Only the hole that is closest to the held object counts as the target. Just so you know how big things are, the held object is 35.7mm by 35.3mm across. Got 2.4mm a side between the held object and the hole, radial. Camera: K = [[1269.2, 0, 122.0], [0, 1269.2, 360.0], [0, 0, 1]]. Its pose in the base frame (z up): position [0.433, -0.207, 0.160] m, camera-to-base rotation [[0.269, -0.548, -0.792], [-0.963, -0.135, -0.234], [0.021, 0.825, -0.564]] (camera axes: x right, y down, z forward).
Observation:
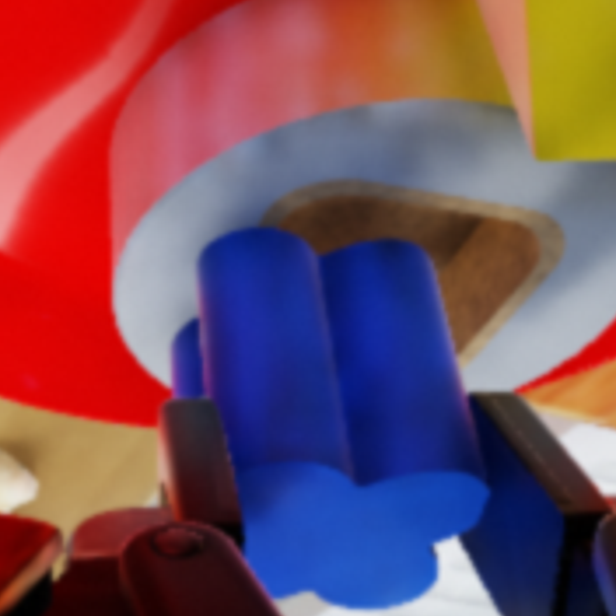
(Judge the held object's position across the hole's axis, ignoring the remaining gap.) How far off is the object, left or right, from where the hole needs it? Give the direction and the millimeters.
11.9 mm left
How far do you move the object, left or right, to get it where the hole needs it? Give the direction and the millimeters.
11.9 mm right
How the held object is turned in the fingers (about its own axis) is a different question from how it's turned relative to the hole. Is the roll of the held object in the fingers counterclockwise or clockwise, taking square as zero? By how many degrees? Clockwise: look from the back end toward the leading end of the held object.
10° clockwise
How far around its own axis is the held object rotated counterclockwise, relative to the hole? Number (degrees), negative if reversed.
6
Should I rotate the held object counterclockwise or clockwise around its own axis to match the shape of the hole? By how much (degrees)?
6° clockwise
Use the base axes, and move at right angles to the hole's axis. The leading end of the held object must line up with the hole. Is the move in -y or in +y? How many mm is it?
10.6 mm -y
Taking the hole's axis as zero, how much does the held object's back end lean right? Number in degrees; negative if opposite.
1
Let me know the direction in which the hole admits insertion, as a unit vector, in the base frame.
[0.00, 0.00, -1.00]
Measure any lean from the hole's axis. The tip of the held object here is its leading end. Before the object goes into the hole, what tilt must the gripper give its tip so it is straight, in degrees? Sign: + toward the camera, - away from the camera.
+5°
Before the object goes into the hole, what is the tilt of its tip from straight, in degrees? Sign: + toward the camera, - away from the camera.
-5°
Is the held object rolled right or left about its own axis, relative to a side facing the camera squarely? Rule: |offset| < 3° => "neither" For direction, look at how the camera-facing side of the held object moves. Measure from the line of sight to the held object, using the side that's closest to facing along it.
Right
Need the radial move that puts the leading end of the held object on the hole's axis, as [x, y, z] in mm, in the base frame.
[5.5, -10.6, 0.0]
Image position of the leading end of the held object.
[297, 315]
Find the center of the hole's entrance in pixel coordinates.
[375, 294]
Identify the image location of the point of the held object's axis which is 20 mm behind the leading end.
[314, 422]
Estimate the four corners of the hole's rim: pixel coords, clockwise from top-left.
[302, 183], [567, 231], [434, 384], [205, 351]
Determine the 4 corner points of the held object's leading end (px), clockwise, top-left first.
[207, 219], [451, 243], [372, 395], [159, 378]
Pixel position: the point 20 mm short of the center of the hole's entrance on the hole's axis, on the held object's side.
[394, 408]
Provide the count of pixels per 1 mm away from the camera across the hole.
4.0
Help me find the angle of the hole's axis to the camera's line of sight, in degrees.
54
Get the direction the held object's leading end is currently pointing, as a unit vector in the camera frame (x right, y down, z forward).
[-0.03, -0.78, 0.63]
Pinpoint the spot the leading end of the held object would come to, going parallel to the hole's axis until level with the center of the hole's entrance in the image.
[296, 305]
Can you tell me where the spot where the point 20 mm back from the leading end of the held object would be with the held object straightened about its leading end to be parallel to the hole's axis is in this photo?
[311, 429]
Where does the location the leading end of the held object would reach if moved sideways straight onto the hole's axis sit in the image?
[377, 304]
